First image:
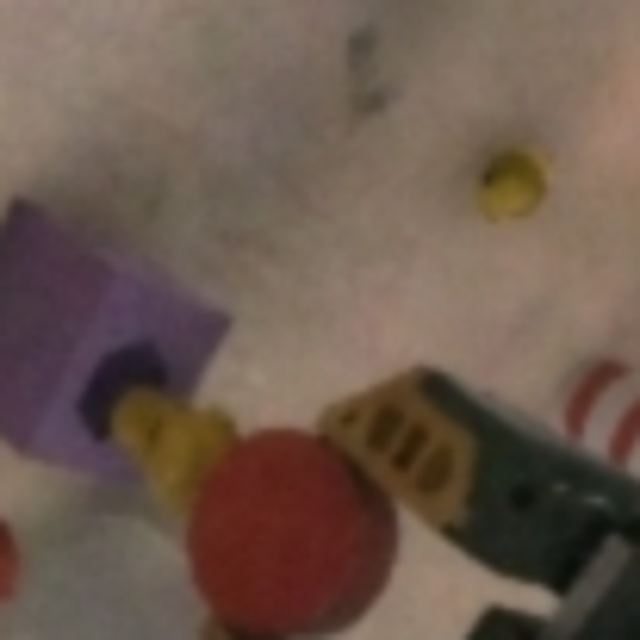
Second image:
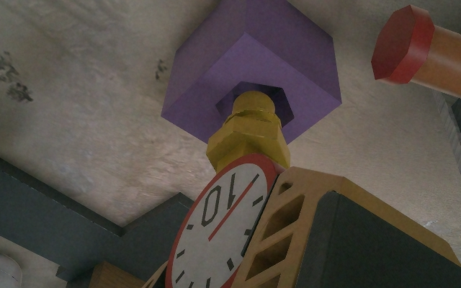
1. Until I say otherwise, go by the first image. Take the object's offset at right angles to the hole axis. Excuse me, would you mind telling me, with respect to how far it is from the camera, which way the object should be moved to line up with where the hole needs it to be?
Nearer the camera

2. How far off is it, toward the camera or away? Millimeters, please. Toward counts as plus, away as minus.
-4 mm

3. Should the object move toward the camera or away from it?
toward

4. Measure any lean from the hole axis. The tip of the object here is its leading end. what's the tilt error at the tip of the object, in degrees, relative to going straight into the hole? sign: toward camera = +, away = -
+3°

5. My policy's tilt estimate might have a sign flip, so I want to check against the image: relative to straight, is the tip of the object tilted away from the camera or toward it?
The tip is tilted toward the camera.

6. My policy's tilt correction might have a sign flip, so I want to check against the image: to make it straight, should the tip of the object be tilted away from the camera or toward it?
The tip should be tilted away from the camera.

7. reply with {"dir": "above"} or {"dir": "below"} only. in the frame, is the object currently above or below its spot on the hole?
{"dir": "below"}

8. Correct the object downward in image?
No

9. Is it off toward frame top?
No
